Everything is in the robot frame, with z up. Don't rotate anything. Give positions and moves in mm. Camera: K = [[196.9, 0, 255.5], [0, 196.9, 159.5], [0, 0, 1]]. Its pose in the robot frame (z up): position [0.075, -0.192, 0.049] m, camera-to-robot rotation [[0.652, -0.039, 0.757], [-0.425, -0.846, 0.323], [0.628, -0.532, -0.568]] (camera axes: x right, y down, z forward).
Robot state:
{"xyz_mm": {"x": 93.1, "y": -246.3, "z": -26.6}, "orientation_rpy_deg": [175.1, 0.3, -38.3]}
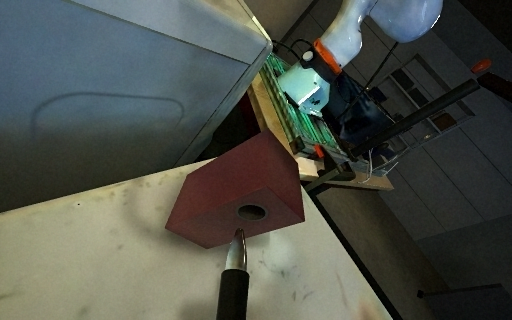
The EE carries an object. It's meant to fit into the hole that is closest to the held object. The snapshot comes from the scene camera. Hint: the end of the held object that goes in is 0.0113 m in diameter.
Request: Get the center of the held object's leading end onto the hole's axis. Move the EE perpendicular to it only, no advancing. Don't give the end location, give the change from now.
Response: {"x": 2.3, "y": -1.8, "z": 4.0}
